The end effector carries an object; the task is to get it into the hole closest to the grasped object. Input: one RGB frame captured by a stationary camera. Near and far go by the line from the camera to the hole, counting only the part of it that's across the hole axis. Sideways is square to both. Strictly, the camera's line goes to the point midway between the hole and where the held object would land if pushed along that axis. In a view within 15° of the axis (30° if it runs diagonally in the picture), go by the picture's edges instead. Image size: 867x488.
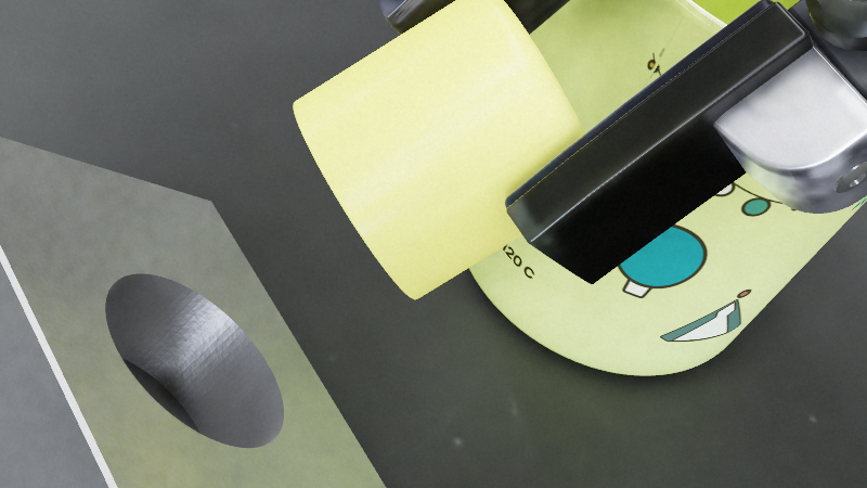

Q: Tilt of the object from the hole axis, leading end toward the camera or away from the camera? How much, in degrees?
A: 9° toward

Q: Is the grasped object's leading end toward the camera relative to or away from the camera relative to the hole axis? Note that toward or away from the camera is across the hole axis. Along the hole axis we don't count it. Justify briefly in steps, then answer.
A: Leading end at [356, 201], hole at [200, 357]
Gap along the axis ≈ 34.3 mm
Pushed straight in, it lands at [194, 360]
Its miss has a component of 5.9 px toward the camera
Scale that way ≈ 3.44 px/mm
Offset = 5.9 / 3.44 = 1.7 mm
Answer: Toward

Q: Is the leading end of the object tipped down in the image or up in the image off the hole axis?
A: Up

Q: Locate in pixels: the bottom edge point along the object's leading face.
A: [416, 298]

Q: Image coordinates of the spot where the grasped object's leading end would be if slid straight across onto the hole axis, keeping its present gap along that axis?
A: [361, 201]
